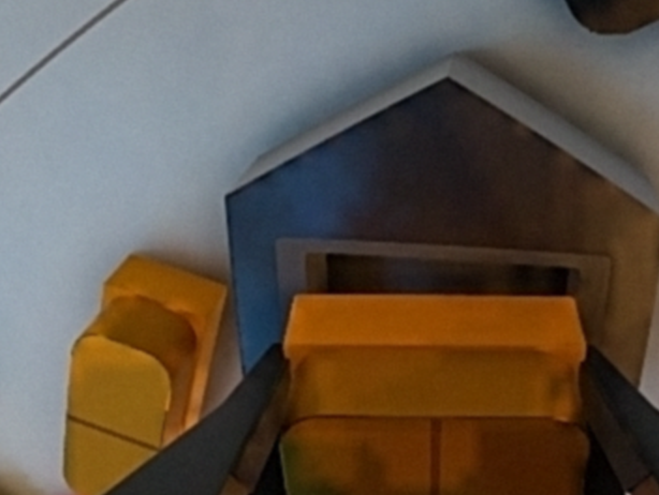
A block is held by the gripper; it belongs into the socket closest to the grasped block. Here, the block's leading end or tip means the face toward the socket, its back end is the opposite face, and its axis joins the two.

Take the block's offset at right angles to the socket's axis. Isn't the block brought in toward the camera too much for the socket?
No
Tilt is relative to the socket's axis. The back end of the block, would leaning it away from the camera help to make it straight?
No
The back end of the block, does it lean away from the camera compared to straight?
Yes
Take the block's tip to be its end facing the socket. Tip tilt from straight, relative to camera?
5° toward the camera.
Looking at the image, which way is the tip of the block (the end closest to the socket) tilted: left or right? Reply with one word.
left
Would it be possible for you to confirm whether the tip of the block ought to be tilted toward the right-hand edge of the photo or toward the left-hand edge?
It ought to be tilted toward the right-hand edge.
